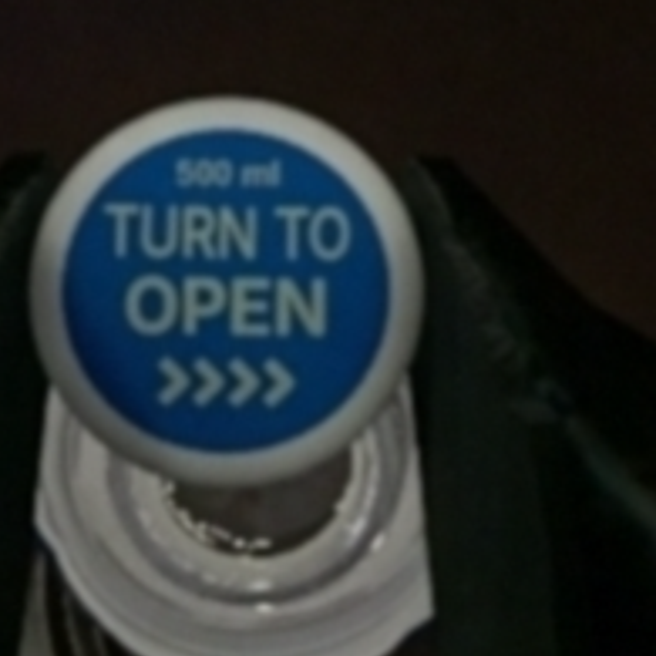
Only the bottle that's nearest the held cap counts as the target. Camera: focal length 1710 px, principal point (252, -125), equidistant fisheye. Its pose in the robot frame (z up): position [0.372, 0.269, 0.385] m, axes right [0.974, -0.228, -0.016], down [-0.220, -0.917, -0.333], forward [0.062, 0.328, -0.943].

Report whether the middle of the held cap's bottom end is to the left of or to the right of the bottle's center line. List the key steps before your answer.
Leading end at (229, 304), bottle at (251, 466)
Gap along the axis ≈ 24.8 mm
Pushed straight on, it lands at (237, 326)
Its miss has a component of 14.8 px left
Scale that way ≈ 10.32 px/mm
Offset = 14.8 / 10.32 = 1.4 mm
Answer: Left

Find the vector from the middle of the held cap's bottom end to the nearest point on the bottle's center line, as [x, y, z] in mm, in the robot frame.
[-1.7, -13.7, 0.0]

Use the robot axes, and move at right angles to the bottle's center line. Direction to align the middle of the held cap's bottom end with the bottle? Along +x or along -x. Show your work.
Move right ≈ 1.4 mm, along [0.97, -0.23, 0.00]
Move toward the bottom of the picture ≈ 13.8 mm, along [-0.23, -0.97, 0.00]
x: 1.4 × 0.97 + 13.8 × -0.23 = -1.8 mm
Answer: -x

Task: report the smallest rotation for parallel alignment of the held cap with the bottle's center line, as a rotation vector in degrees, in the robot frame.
[-1, 0, 0]

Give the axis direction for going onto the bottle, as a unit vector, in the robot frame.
[0.00, 0.00, -1.00]

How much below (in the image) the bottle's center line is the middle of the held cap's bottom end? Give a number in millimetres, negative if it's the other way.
-13.8

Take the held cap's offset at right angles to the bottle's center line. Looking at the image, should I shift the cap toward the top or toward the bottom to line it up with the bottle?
Shift it toward the bottom of the image.

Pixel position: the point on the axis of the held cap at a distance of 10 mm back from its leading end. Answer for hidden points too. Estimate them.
(227, 295)

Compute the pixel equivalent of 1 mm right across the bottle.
10.4

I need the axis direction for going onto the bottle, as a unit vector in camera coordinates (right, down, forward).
[0.02, 0.33, 0.94]

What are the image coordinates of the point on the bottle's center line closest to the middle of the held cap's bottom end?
(246, 467)

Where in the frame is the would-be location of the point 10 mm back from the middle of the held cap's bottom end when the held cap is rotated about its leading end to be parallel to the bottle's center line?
(226, 292)

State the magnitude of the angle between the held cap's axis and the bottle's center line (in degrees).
1°
